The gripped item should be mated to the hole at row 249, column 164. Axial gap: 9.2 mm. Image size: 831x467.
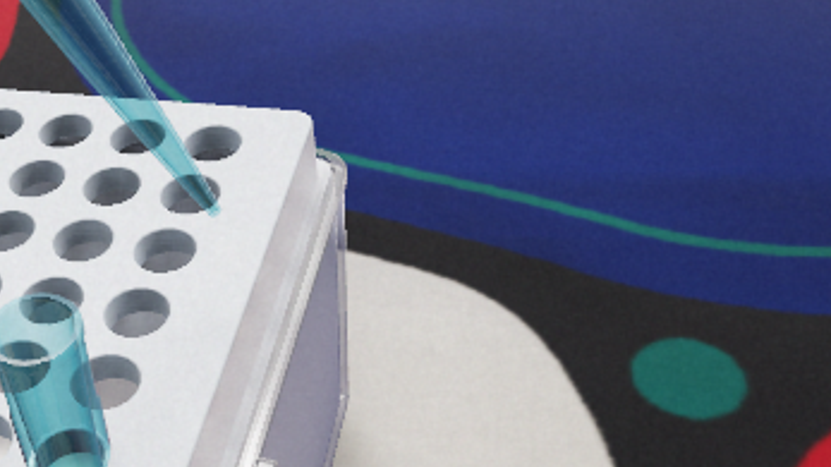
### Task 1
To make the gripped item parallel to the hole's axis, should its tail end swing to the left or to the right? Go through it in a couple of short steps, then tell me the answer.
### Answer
Bottom at (215, 212)
20 mm back along its center line: (118, 80)
If it were straight, that would be at (195, 61)
The difference has a component of 79.1 px to the left
At about 9.91 px/mm, that's 79.1 / 9.91 = 8.0 mm
Its tail end leans asin(8.0 / 20) = 24° that way, so its bottom points to the right
=> right
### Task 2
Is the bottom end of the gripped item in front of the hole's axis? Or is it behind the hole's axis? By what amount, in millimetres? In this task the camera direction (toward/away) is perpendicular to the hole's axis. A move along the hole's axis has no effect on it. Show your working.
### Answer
Bottom at (215, 212), hole at (164, 249)
Gap along the axis ≈ 9.2 mm
Pushed straight in, it lands at (224, 273)
Its miss has a component of 32.2 px toward the viewer
Scale that way ≈ 5.78 px/mm
Offset = 32.2 / 5.78 = 5.6 mm
=> 5.6 mm in front
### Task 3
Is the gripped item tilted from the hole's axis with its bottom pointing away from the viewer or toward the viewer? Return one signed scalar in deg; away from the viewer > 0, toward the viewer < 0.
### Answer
-4
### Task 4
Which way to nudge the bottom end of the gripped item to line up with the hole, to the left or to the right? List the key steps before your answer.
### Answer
Bottom at (215, 212), hole at (164, 249)
Gap along the axis ≈ 9.2 mm
Pushed straight in, it lands at (224, 273)
Its miss has a component of 55.4 px to the right
Scale that way ≈ 8.56 px/mm
Offset = 55.4 / 8.56 = 6.5 mm
=> left
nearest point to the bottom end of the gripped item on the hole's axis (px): (153, 190)
